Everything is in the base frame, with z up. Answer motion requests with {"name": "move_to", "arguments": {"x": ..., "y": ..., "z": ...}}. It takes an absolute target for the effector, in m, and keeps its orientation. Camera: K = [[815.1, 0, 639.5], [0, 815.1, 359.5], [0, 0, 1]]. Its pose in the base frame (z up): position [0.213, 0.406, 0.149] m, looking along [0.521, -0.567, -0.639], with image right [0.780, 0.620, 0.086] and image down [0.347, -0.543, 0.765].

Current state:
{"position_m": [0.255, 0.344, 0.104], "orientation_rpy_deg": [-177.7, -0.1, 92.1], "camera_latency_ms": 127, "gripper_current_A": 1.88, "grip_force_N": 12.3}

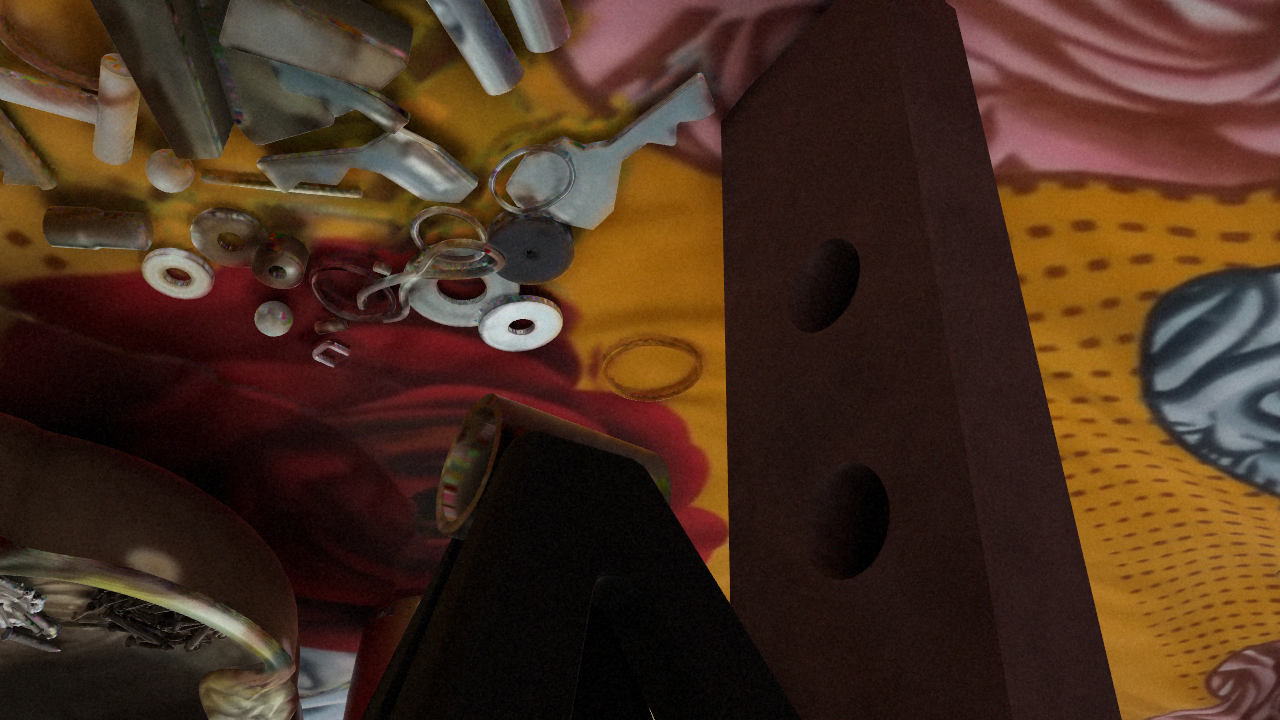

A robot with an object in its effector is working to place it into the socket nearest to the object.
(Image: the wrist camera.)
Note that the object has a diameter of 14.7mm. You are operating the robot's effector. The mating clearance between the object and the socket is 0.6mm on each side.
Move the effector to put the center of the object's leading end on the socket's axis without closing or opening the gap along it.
{"name": "move_to", "arguments": {"x": 0.255, "y": 0.345, "z": 0.097}}
